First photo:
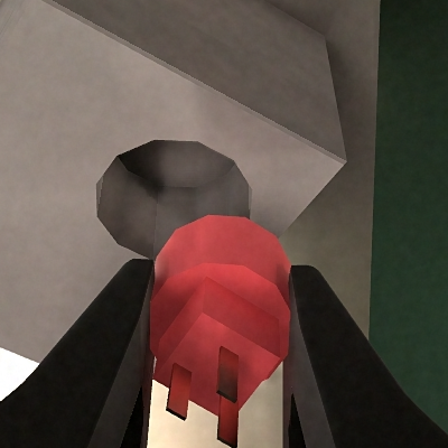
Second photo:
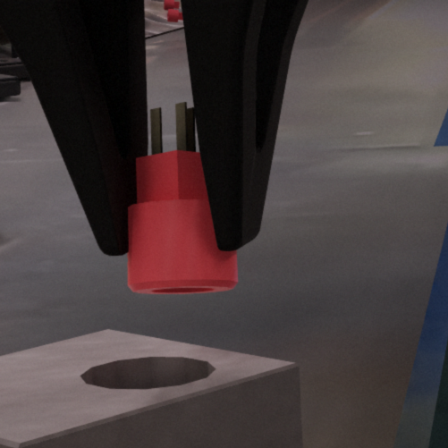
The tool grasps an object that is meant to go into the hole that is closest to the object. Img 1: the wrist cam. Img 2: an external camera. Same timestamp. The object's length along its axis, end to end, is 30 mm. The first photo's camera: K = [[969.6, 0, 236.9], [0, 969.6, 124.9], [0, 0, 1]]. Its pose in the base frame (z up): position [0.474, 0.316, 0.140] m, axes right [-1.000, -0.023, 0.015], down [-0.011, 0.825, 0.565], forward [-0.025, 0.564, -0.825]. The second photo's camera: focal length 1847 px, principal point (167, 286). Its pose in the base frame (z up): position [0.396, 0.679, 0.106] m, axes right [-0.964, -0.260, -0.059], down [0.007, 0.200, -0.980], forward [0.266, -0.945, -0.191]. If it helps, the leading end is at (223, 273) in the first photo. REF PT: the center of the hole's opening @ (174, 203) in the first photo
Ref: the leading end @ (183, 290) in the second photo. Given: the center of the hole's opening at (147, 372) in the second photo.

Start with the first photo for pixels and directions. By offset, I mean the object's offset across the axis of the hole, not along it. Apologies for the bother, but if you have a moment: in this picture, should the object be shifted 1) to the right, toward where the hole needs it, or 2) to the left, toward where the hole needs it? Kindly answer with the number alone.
2
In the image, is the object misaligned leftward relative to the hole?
No
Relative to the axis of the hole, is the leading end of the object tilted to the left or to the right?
right
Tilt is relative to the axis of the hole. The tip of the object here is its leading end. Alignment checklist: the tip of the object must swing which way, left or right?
left
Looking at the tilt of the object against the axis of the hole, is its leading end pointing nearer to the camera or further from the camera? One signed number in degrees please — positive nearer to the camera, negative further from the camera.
-15
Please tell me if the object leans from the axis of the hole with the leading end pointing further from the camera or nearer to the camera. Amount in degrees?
15 degrees further
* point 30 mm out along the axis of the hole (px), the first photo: (163, 371)
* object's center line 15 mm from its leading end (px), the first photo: (218, 336)
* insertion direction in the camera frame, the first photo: [-0.01, -0.56, 0.83]
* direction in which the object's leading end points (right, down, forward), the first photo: [0.02, -0.33, 0.95]
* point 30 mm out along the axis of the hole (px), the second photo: (136, 188)
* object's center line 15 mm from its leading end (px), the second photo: (180, 196)
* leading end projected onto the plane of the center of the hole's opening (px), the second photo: (187, 373)
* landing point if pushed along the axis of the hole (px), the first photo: (223, 206)
